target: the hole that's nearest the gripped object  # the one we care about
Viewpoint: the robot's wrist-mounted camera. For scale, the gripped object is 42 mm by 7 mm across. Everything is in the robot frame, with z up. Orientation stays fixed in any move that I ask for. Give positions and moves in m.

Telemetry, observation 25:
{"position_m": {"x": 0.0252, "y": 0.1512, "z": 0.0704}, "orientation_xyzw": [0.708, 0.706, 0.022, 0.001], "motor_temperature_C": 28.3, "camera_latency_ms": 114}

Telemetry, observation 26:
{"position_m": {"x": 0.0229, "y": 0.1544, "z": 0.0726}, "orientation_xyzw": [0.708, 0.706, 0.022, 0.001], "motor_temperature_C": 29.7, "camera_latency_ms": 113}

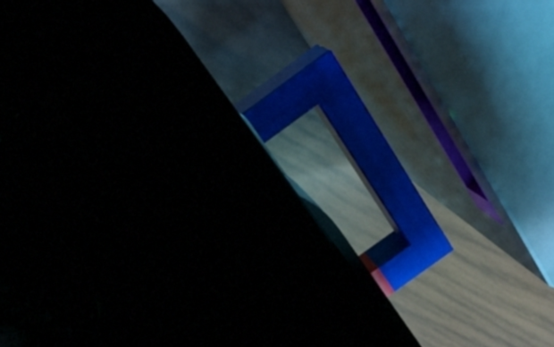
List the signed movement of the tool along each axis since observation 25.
{"x": -0.0023, "y": 0.0032, "z": 0.0022}
